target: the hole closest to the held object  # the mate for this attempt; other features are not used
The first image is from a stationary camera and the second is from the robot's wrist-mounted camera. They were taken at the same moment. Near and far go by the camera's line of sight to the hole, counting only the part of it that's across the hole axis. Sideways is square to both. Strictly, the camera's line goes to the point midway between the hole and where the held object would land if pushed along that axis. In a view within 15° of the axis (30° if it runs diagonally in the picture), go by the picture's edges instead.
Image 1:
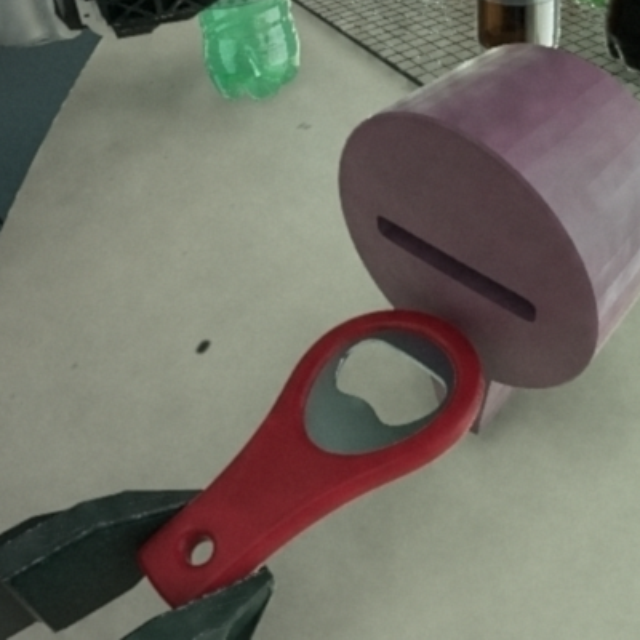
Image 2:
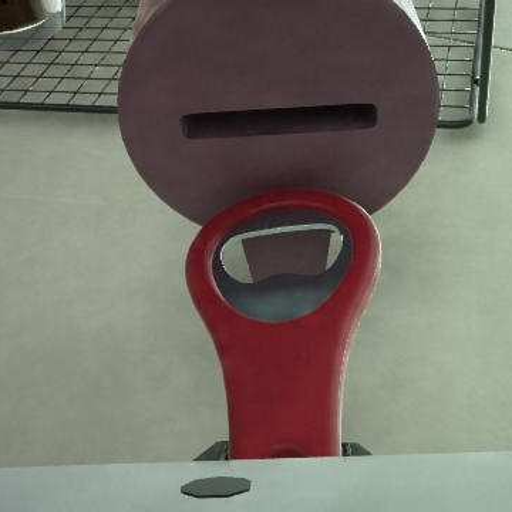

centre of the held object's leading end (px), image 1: [448, 325]
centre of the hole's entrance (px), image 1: [450, 266]
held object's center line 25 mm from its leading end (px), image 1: [382, 388]
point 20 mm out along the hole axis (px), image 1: [391, 317]
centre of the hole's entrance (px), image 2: [278, 121]
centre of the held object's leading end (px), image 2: [281, 194]
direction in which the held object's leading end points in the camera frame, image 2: [0.00, -0.68, 0.73]
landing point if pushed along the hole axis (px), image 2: [281, 192]
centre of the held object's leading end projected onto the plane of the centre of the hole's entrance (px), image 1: [450, 323]
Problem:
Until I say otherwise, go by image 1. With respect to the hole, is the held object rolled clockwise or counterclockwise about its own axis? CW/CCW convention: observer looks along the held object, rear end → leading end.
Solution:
counterclockwise
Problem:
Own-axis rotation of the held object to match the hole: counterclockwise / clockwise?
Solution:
clockwise
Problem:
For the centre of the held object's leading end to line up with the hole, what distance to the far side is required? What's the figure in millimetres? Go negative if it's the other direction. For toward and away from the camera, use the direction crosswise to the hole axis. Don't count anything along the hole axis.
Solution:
-19.0
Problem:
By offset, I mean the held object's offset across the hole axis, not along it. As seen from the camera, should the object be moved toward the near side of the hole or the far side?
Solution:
near
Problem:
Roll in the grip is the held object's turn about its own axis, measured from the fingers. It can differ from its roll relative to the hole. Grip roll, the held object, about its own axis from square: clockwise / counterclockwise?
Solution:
counterclockwise
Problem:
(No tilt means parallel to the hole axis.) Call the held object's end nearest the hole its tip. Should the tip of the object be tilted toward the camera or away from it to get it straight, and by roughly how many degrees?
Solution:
Away from the camera, 2°
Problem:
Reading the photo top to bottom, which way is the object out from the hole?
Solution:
Toward the bottom
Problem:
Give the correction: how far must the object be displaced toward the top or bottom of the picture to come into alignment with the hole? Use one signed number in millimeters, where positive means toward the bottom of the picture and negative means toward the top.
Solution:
-10.3 mm
